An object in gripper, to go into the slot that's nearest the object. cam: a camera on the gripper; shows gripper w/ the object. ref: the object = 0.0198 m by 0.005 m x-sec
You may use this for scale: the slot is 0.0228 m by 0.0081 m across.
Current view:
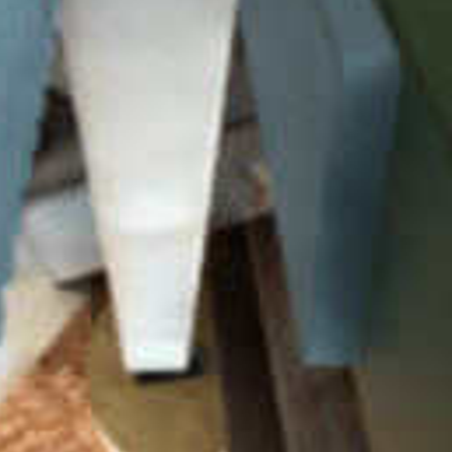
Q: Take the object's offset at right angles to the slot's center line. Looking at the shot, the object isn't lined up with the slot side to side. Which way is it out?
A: Left

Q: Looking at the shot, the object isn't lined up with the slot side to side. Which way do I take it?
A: Right

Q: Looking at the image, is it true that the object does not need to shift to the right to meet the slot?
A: No

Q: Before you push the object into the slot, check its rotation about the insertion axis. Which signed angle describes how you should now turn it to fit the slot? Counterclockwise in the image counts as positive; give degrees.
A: +6.6°

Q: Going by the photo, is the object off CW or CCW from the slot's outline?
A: It's off 6.6° CW.
